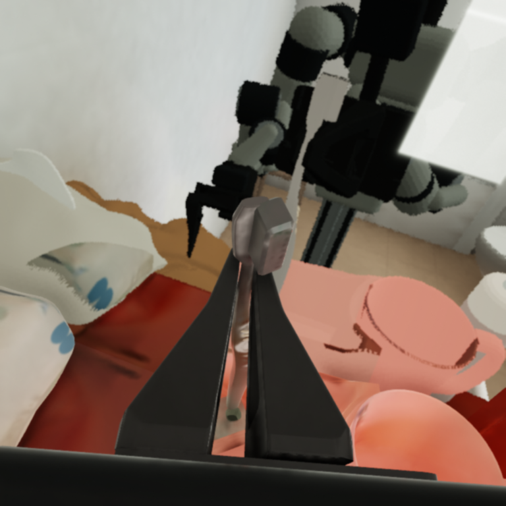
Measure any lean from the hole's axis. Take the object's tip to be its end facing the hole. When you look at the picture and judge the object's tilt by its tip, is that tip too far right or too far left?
The tip is too far right.

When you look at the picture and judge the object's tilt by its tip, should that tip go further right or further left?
The tip should go further left.

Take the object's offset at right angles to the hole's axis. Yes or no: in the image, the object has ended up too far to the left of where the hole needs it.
Yes

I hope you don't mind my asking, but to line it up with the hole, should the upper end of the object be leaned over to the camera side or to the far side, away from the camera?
Far side

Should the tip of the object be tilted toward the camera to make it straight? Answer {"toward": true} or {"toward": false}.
{"toward": true}

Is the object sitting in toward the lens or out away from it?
out

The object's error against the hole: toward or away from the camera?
Away

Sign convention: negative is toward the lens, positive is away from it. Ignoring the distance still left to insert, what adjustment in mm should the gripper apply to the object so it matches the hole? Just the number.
-2.6
